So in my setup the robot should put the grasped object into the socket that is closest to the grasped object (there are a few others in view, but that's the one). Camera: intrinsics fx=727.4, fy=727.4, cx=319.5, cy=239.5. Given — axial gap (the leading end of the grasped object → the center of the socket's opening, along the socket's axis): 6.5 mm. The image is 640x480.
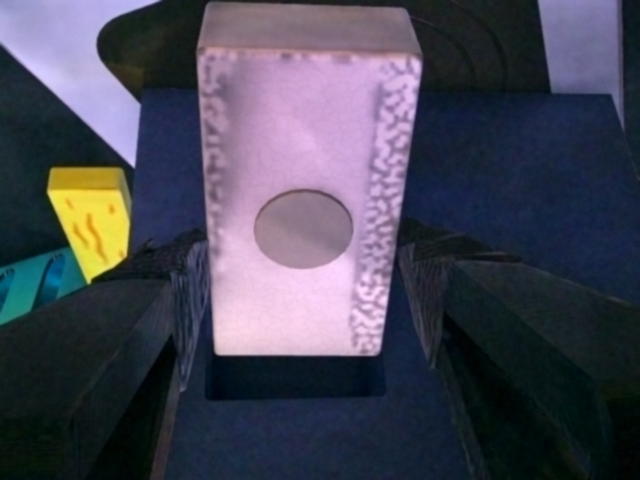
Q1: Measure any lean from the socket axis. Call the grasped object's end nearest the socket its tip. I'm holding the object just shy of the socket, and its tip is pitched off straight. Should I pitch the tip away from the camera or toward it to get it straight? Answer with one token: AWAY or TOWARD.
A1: AWAY
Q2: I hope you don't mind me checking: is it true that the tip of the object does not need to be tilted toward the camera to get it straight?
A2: Yes
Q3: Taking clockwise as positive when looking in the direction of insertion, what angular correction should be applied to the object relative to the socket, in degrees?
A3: -2°
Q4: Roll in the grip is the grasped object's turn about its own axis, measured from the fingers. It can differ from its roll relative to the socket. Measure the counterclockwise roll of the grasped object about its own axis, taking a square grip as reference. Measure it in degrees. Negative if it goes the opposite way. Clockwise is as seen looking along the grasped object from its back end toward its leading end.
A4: -1
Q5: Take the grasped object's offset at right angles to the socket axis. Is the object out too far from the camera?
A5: Yes
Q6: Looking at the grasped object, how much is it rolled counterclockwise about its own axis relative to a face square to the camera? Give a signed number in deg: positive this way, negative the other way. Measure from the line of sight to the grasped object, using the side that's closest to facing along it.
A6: +3
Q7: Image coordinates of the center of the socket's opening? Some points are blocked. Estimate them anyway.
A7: (295, 344)
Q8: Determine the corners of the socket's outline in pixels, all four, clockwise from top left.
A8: (207, 295), (377, 293), (387, 396), (204, 400)
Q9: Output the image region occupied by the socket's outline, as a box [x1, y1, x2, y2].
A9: [204, 293, 387, 400]
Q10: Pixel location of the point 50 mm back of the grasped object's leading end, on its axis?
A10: (304, 134)
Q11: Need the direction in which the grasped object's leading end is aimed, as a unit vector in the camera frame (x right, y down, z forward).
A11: [-0.05, 0.78, 0.62]
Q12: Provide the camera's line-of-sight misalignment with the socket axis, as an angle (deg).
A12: 22°
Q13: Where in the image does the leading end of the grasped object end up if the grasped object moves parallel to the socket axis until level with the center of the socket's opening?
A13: (295, 334)
